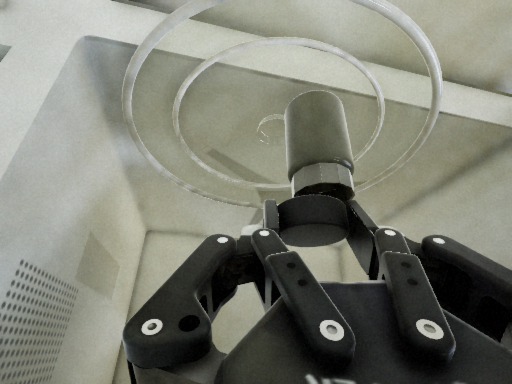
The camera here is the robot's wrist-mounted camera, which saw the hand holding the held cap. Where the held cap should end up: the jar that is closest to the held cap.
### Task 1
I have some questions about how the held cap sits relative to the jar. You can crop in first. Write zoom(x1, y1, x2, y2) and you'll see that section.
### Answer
zoom(210, 130, 380, 300)
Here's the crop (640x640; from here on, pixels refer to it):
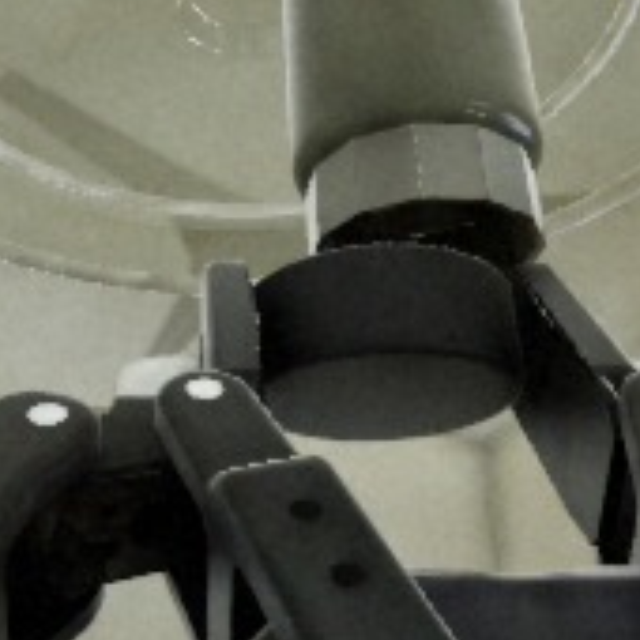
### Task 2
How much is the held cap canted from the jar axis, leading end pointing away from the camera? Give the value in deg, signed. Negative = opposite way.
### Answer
-0.8
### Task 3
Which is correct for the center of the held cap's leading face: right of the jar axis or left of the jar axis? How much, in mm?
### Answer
9.1 mm left
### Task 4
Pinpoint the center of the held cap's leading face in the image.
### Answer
(372, 301)
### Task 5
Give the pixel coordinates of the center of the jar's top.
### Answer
(425, 256)
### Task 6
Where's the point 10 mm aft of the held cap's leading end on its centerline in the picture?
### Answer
(378, 359)
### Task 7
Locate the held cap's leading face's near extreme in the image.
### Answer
(362, 239)
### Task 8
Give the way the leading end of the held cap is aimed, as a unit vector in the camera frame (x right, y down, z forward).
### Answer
[0.01, -0.88, 0.48]
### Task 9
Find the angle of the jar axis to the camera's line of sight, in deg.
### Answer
62.5
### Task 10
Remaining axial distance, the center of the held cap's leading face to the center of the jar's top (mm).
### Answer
6.3 mm
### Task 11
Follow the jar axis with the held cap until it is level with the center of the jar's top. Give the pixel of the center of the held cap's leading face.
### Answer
(369, 266)
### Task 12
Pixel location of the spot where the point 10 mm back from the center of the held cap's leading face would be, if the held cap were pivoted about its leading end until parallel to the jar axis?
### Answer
(377, 358)
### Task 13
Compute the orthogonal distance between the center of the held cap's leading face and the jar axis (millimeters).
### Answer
9.3
